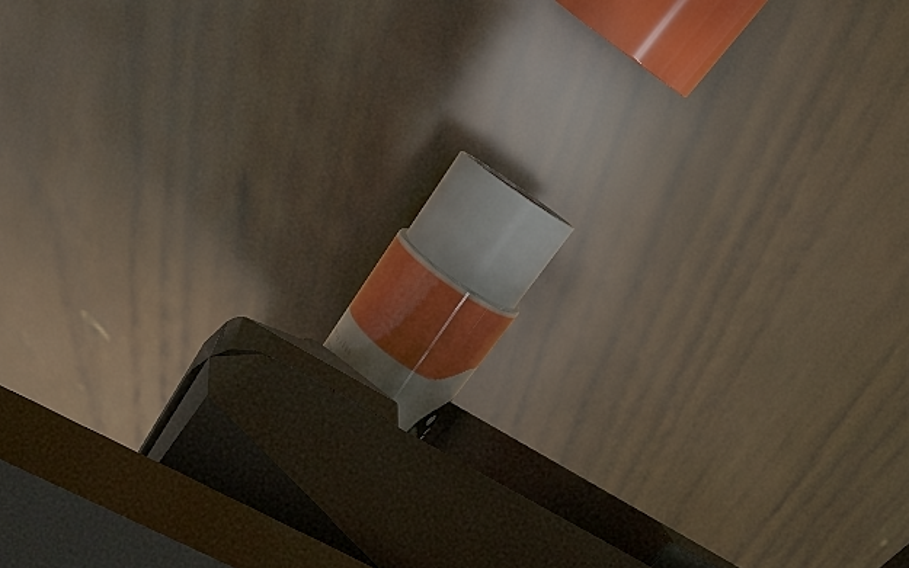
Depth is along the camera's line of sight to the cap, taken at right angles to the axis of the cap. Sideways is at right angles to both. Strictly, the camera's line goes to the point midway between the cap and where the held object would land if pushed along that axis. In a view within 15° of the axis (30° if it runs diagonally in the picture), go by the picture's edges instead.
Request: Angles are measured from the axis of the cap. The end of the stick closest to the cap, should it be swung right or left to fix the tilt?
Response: It should be swung right.

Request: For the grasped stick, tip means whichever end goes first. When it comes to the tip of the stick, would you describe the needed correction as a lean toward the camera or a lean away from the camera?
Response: Toward

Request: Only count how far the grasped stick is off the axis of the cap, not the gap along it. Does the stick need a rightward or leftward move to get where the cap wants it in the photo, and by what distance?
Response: Leftward, 1.5 mm

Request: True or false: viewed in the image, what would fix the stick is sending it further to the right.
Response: False

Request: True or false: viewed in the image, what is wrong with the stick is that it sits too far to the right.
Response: True
